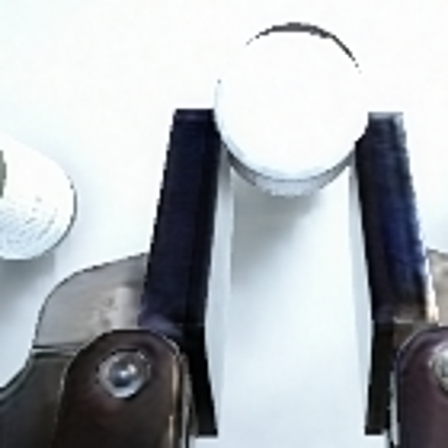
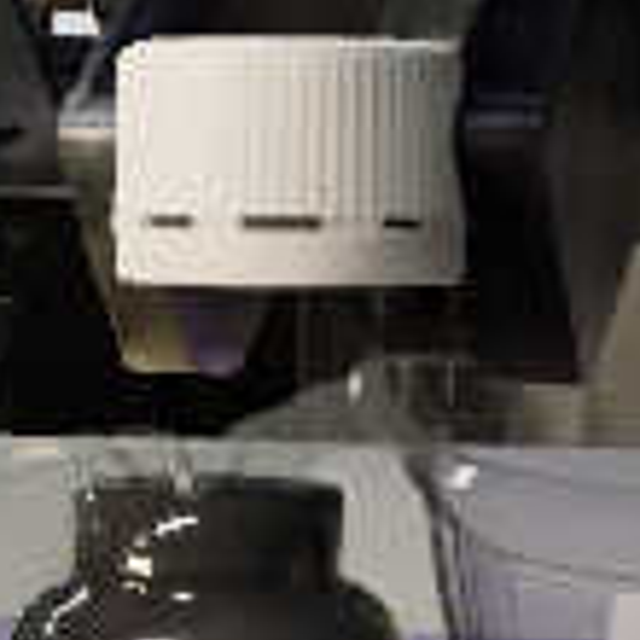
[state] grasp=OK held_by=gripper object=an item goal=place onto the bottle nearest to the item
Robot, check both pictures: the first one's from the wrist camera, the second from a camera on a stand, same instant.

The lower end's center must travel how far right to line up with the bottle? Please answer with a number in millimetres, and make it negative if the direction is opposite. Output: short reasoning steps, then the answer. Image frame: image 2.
Lower end at (290, 279), bottle at (208, 488)
Gap along the axis ≈ 11.8 mm
Pushed straight on, it lands at (289, 471)
Its miss has a component of 81.3 px right
Scale that way ≈ 16.47 px/mm
Offset = 81.3 / 16.47 = 4.9 mm
Answer: -4.9

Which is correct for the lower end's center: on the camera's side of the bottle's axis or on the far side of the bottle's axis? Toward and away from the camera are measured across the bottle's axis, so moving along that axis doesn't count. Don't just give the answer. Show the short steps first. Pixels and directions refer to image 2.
Image 2: lower end at (290, 279), bottle at (208, 488)
Image 1: lower end at (289, 123), bottle at (296, 74)
Let g be the gap along the axis, d the offset away from image 2's camera, and s the offset to the right in image 2
s ≈ 4.9 mm
In image 2 it looks 12.8 mm out along the axis: 0.99 g + 0.11 d = 12.8
In image 1 it looks -7.4 mm out along the axis: 0.24 g - 0.89 d - 0.39 s = -7.4
Solving: g = 11.9 mm, d = 9.4 mm
Answer: Far side

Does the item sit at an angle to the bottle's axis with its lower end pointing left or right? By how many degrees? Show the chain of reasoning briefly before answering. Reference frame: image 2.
Lower end at (290, 279)
10 mm back along its center line: (290, 111)
If it were straight, that would be at (291, 111)
The difference has a component of 1.4 px left
At about 16.48 px/mm, that's 1.4 / 16.48 = 0.1 mm
Its top leans asin(0.1 / 10) = 1° that way, so its lower end points right
Answer: 1° right

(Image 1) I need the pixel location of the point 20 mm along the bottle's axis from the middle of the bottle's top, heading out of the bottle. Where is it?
(297, 39)

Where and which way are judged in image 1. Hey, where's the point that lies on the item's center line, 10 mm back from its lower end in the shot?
(290, 110)

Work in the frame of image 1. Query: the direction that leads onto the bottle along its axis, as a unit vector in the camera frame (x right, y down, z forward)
[0.00, 0.26, 0.97]

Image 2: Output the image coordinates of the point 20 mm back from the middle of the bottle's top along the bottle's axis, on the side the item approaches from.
(208, 141)

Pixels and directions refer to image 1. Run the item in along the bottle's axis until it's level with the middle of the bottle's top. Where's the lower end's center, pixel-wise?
(289, 137)
